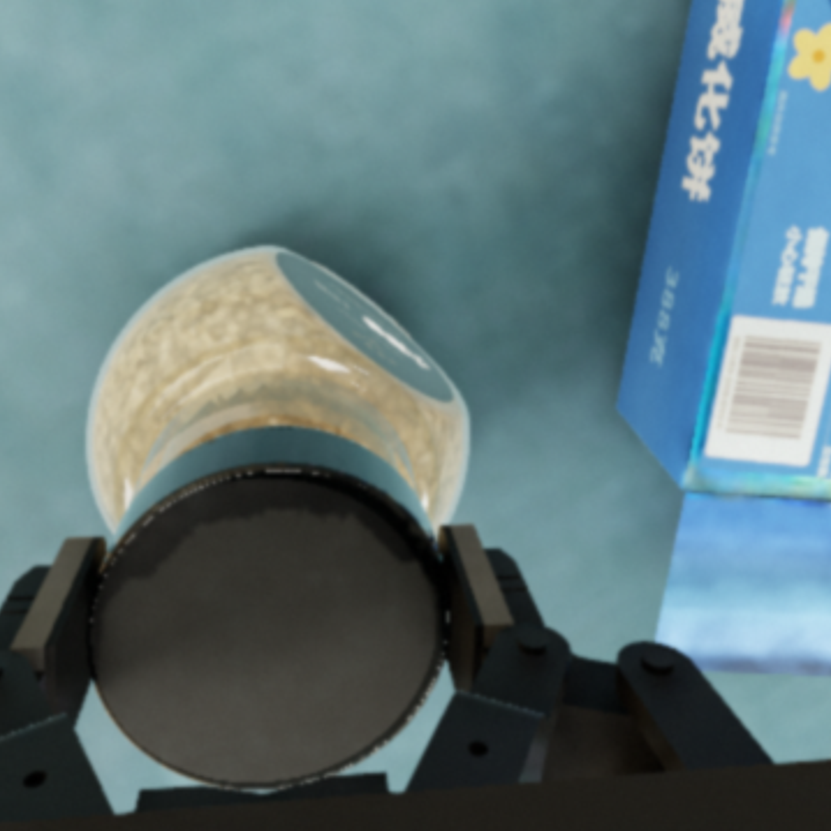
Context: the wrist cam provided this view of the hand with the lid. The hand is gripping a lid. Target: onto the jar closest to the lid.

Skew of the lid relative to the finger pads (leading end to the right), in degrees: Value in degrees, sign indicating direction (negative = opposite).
0
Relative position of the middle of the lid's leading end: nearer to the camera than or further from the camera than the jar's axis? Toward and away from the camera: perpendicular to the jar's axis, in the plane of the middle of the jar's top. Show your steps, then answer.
Leading end at (276, 578), jar at (276, 540)
Gap along the axis ≈ 4.1 mm
Pushed straight on, it lands at (277, 567)
Its miss has a component of 26.4 px further from the camera
Scale that way ≈ 4.43 px/mm
Offset = 26.4 / 4.43 = 6.0 mm
Answer: further
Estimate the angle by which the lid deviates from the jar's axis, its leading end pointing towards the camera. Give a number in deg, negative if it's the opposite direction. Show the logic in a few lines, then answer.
Leading end at (276, 578)
10 mm back along its center line: (275, 607)
If it were straight, that would be at (274, 608)
The difference has a component of 0.6 px nearer to the camera
At about 4.72 px/mm, that's 0.6 / 4.72 = 0.1 mm
Its back end leans asin(0.1 / 10) = 1° that way, so its leading end points further from the camera
Answer: -1
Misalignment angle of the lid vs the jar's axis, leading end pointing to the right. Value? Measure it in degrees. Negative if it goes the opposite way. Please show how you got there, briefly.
Leading end at (276, 578)
10 mm back along its center line: (275, 607)
If it were straight, that would be at (274, 608)
The difference has a component of 0.7 px to the right
At about 5.27 px/mm, that's 0.7 / 5.27 = 0.1 mm
Its back end leans asin(0.1 / 10) = 1° that way, so its leading end points to the left
Answer: -1
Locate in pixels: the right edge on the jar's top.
(424, 544)
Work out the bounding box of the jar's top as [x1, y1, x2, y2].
[124, 401, 423, 671]
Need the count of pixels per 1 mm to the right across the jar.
4.9
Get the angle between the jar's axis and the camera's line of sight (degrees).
30°
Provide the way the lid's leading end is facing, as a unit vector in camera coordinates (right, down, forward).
[-0.13, -0.18, 0.97]
